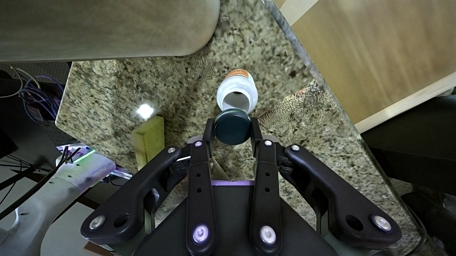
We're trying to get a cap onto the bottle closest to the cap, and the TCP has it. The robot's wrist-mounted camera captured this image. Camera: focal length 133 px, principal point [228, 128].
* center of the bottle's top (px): [235, 105]
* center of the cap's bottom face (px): [232, 124]
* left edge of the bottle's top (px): [221, 103]
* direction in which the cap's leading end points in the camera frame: [-0.01, -0.56, 0.83]
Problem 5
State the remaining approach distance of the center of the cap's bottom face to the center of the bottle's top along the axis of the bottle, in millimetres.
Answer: Unclear at this size: probably 3 to 18 mm. A closer look would settle it.
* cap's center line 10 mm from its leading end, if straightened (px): [232, 128]
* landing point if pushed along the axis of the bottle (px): [233, 122]
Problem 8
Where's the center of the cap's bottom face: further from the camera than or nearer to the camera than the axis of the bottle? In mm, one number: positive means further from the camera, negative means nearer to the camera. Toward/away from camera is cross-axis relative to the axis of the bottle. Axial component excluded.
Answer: +21
